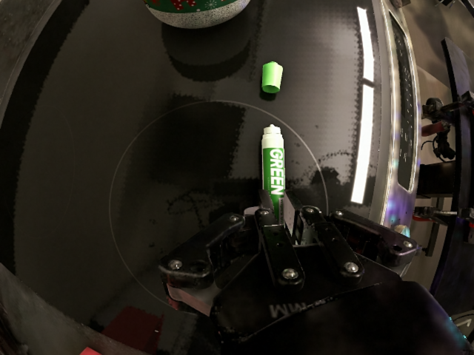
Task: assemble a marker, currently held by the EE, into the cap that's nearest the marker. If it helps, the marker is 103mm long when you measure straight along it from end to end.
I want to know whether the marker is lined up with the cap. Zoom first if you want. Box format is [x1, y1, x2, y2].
[200, 50, 350, 200]
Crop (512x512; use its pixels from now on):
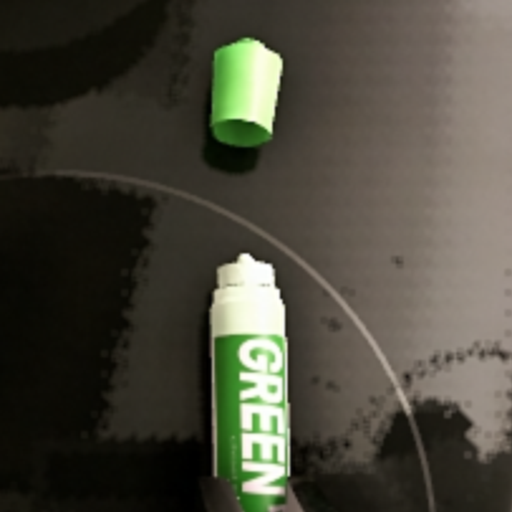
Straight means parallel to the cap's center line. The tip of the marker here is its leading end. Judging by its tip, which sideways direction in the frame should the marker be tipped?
Right
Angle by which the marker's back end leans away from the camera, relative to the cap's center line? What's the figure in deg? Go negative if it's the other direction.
3
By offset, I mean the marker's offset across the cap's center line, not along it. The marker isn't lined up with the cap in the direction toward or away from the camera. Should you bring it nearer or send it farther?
Farther
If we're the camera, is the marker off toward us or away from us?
toward us
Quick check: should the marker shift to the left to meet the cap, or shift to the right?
It should shift to the left.
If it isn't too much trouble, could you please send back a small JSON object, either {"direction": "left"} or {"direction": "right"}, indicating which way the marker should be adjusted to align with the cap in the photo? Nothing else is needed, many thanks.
{"direction": "left"}
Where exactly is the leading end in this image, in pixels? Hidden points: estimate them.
[244, 254]
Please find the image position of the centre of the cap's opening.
[240, 133]
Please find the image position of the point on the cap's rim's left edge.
[212, 130]
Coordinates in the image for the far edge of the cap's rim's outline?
[239, 145]
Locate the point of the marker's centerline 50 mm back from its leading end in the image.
[251, 460]
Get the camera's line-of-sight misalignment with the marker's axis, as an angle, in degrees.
75 deg
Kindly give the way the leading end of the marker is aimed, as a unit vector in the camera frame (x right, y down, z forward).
[-0.02, -1.00, 0.02]
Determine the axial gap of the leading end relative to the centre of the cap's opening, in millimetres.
35 mm
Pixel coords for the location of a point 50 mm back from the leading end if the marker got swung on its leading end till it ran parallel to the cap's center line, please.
[218, 458]
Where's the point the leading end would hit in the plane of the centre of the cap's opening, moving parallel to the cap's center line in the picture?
[257, 129]
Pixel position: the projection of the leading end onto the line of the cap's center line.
[226, 255]
